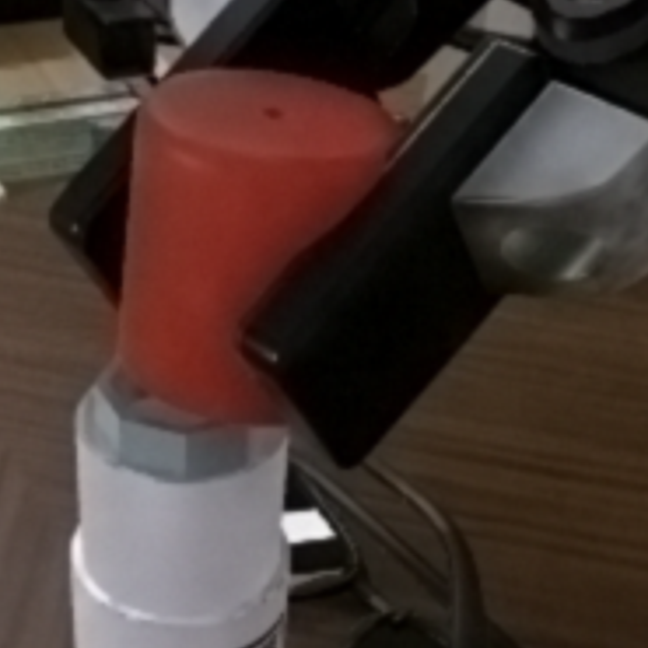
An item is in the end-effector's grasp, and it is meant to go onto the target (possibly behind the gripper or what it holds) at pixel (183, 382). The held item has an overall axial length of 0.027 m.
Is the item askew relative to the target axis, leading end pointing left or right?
Left
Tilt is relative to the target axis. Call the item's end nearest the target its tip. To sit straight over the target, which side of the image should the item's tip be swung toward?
Right
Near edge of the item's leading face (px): [243, 427]
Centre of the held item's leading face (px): [242, 359]
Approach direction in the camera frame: [-0.05, 0.74, 0.67]
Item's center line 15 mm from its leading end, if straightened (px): [248, 230]
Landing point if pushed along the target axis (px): [241, 386]
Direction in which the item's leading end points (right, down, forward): [-0.14, 0.78, 0.61]
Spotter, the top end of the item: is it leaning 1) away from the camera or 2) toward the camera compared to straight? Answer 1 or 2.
1
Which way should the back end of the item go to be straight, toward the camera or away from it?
Toward the camera, by 3°.
